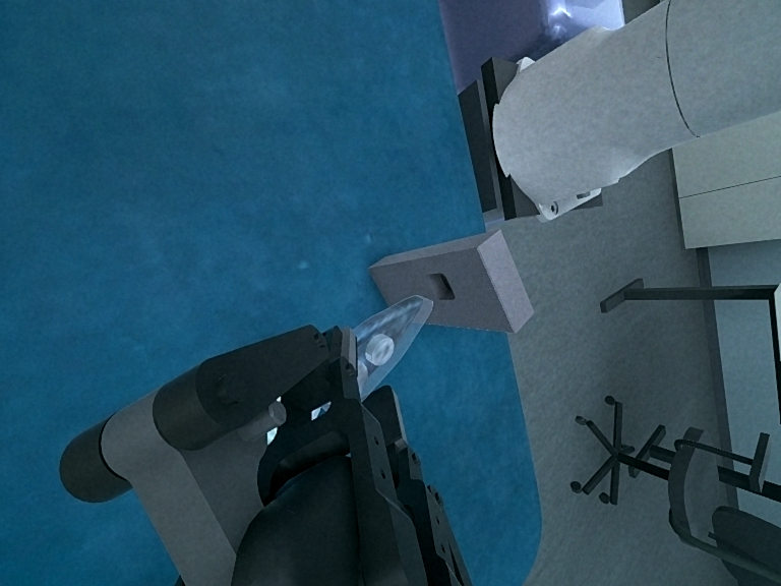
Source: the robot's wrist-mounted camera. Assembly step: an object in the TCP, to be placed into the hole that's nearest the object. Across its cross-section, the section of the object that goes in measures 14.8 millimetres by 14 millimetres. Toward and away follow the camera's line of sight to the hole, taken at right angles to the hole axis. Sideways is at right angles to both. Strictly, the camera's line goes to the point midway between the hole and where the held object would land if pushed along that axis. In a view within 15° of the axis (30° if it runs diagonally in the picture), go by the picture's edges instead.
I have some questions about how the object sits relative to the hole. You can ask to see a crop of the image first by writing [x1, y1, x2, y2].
[360, 250, 480, 370]
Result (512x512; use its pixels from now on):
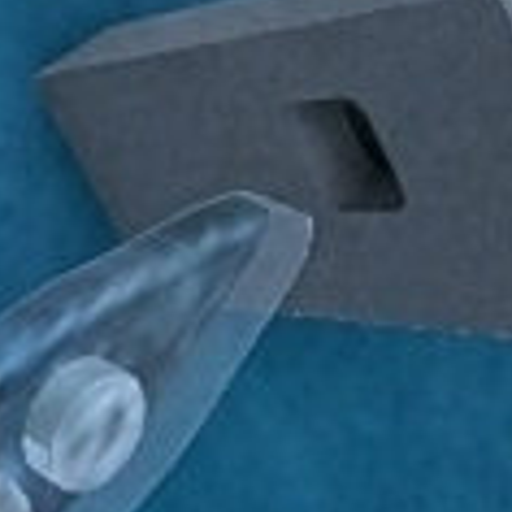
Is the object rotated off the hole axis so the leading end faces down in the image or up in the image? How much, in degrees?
4° up
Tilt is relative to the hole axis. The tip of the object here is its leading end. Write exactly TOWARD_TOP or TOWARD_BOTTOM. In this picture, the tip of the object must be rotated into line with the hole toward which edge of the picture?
TOWARD_BOTTOM
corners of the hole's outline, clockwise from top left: [274, 104], [357, 95], [413, 211], [329, 211]
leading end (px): [282, 208]
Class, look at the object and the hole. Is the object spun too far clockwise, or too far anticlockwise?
clockwise
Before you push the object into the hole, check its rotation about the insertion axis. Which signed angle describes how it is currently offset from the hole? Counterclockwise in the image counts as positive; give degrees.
-25°
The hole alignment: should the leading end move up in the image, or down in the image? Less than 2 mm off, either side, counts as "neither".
neither
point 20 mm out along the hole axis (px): [251, 230]
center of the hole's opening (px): [342, 156]
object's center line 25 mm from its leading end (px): [168, 318]
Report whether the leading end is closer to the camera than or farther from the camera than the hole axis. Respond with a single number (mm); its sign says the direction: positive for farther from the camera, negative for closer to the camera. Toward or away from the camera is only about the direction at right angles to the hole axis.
-0.2
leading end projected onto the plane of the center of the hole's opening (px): [344, 157]
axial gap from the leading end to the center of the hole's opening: 13.8 mm
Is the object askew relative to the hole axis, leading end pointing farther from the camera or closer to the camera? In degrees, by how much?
0°
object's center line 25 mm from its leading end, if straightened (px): [159, 308]
